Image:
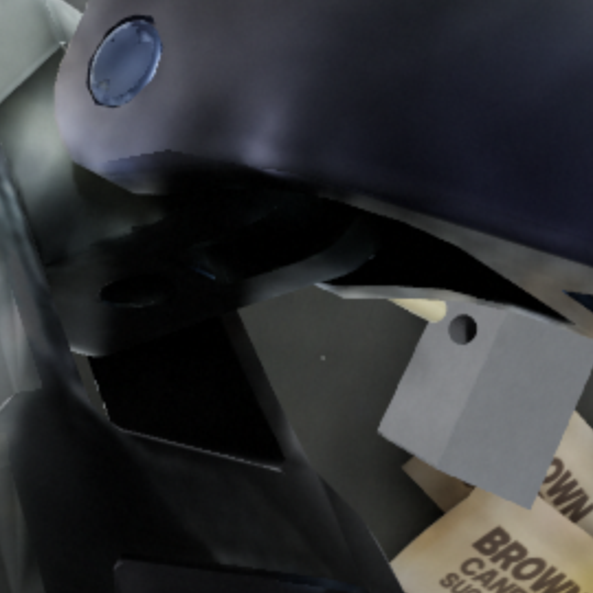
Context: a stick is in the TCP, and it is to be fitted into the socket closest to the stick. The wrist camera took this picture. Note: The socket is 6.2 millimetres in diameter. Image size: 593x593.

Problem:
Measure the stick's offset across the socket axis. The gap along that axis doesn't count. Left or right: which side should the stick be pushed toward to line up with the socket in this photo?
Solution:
left

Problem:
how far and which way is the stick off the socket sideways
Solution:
3.9 mm right

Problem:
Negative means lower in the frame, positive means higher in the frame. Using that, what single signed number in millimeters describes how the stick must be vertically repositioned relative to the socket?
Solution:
+3.3 mm

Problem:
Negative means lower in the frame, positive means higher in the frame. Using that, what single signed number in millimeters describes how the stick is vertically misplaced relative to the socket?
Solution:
-3.3 mm
